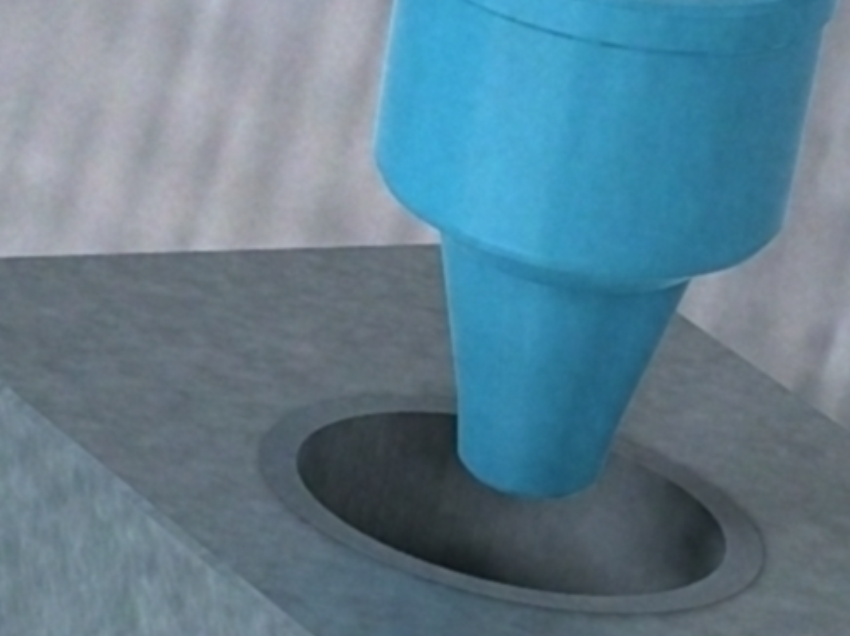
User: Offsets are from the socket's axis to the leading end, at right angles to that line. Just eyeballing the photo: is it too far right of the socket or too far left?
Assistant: It's too far right.
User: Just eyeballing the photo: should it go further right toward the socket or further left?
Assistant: It should go further left.
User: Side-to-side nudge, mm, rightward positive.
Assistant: -0.7 mm
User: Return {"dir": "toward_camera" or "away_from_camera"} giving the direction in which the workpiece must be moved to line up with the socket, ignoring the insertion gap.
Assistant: {"dir": "toward_camera"}
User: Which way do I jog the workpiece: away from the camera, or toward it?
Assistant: toward
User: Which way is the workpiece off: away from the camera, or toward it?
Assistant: away
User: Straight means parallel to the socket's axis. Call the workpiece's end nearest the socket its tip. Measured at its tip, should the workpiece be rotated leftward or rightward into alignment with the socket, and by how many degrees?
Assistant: Leftward, 3°
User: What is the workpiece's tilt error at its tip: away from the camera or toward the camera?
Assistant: The tip is off by 4° away from the camera.
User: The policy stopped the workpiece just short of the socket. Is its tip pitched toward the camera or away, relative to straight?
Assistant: Its tip is pitched away from the camera.
